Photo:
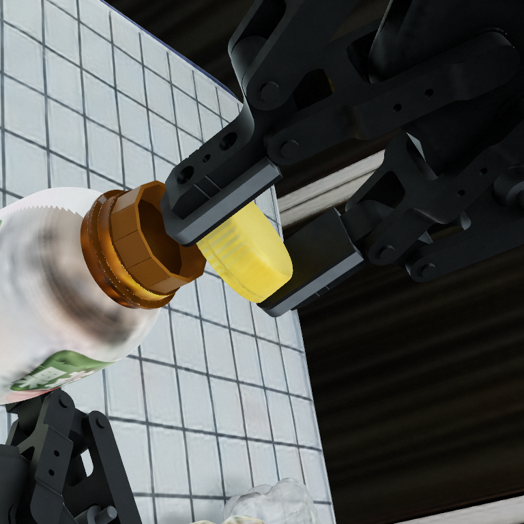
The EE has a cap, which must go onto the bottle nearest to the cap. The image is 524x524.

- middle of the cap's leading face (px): (224, 252)
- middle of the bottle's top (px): (173, 230)
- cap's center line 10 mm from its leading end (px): (248, 233)
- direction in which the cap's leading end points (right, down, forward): [-0.78, 0.57, 0.26]
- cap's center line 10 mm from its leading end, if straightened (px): (249, 240)
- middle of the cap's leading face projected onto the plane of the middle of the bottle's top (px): (208, 259)

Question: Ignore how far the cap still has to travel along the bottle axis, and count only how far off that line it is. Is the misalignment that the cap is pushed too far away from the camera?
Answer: Yes

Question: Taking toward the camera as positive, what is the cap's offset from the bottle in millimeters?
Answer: -12 mm

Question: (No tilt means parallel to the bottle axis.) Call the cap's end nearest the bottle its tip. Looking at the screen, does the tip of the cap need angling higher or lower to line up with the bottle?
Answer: Higher

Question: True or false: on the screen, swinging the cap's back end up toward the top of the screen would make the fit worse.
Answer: True

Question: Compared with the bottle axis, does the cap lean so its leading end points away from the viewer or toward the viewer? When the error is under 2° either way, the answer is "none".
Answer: toward

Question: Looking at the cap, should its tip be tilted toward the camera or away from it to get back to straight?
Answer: away
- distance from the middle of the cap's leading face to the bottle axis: 17 mm
